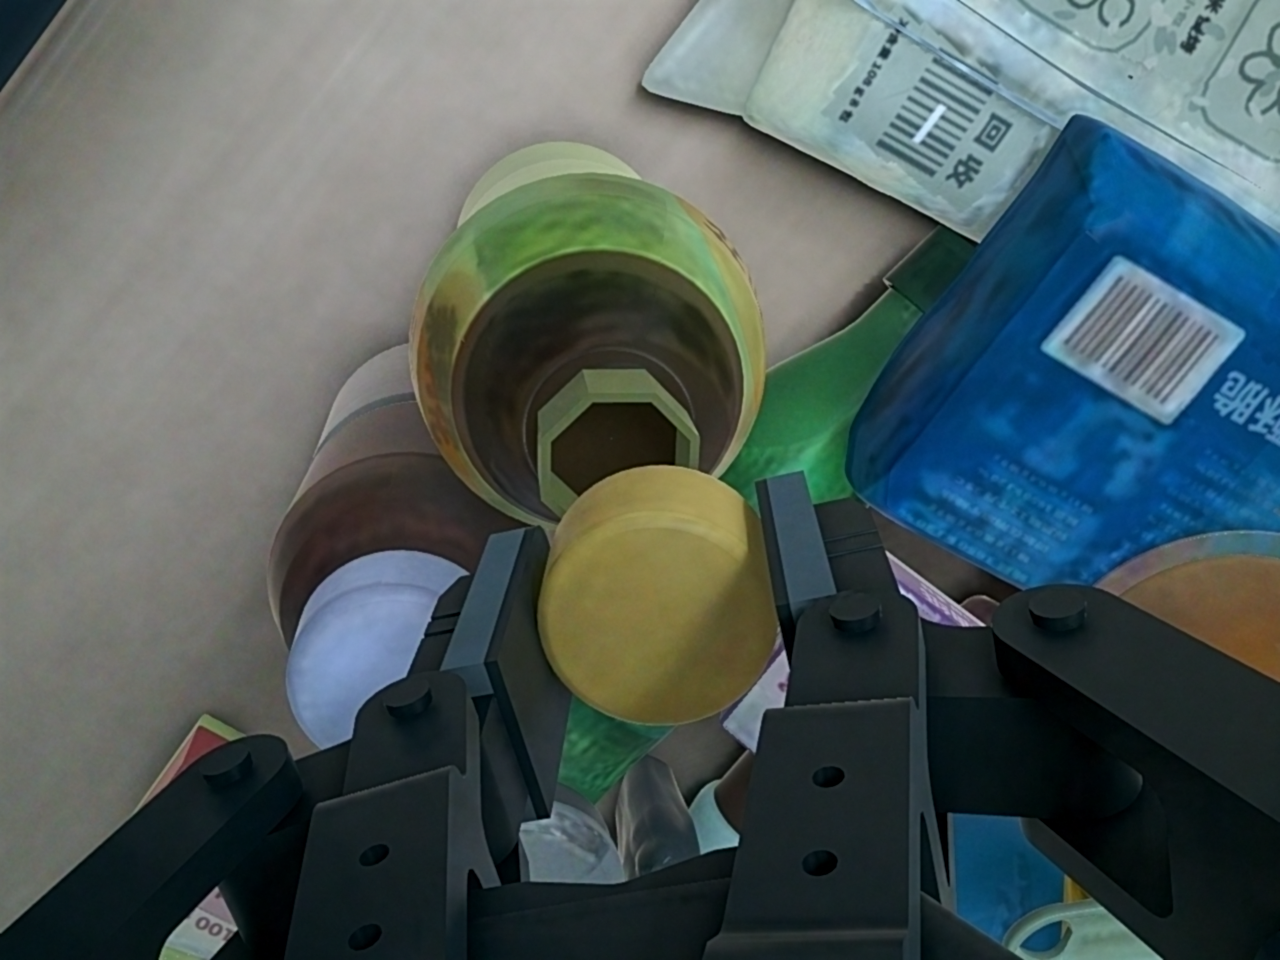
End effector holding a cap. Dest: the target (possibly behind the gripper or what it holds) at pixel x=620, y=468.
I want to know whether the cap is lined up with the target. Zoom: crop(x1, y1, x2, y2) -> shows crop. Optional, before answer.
crop(440, 350, 860, 770)
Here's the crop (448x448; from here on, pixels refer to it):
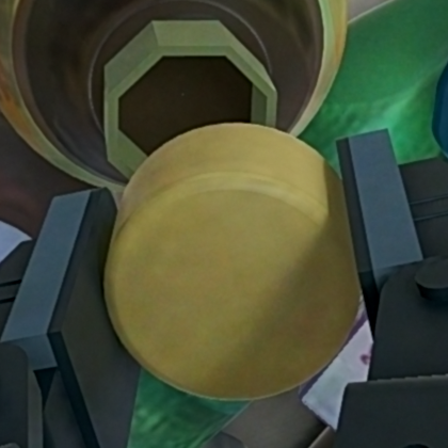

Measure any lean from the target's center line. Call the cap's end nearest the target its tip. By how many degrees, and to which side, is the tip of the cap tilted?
10° to the right

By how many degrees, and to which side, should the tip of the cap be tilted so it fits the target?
10° to the left

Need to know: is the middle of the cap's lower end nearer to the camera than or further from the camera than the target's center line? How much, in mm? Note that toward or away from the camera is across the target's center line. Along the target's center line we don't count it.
7.7 mm further

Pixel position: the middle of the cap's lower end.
[236, 231]

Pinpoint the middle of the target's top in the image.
[192, 126]

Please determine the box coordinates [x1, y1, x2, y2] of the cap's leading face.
[117, 119, 357, 336]

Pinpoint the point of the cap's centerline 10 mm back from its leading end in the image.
[234, 268]

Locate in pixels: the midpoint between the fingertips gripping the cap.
[236, 250]

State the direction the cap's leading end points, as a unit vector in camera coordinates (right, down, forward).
[0.05, -0.38, 0.93]

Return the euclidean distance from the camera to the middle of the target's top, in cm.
17.7 cm

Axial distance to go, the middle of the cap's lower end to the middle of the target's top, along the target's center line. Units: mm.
20.5 mm

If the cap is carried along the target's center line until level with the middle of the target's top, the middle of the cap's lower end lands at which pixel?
[217, 171]
